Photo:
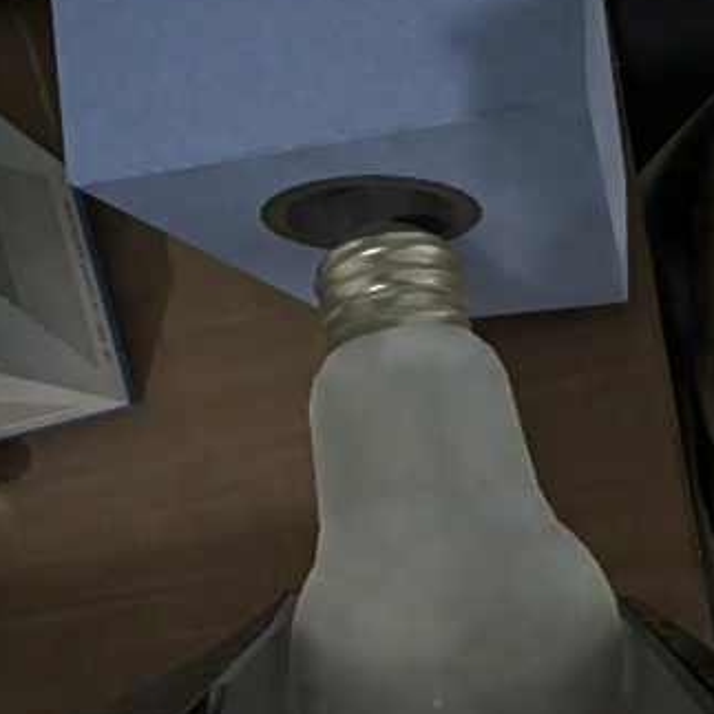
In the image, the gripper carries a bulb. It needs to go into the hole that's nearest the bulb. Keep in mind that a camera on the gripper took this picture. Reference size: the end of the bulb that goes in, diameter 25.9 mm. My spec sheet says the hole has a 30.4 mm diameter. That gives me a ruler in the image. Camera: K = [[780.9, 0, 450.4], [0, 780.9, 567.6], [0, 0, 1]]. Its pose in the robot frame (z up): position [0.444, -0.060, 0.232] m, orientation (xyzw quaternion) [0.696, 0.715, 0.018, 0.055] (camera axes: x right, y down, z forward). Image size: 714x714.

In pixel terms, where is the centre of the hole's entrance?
[372, 218]
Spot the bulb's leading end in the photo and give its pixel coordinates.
[378, 232]
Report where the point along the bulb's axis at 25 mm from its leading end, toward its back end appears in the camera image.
[404, 371]
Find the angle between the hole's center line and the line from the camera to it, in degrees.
72
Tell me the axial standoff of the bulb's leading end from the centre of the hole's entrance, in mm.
1.8
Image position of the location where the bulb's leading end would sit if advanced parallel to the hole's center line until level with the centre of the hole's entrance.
[377, 222]
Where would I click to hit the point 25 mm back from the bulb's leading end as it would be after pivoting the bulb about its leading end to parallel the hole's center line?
[385, 377]
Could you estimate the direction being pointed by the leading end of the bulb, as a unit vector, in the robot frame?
[-0.97, -0.21, -0.12]
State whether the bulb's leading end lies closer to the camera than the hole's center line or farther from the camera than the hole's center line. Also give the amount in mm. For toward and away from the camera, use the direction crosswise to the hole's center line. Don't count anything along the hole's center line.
1.6 mm farther
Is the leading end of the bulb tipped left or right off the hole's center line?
Left
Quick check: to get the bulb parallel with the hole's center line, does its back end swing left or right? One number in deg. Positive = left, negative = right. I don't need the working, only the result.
8
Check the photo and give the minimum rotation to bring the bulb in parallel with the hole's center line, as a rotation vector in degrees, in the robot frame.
[0, 7, -9]
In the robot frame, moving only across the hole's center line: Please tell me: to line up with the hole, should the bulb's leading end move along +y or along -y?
-y
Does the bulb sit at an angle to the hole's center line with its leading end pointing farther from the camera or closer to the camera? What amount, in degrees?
8 degrees farther
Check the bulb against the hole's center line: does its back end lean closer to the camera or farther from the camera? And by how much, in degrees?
8 degrees closer
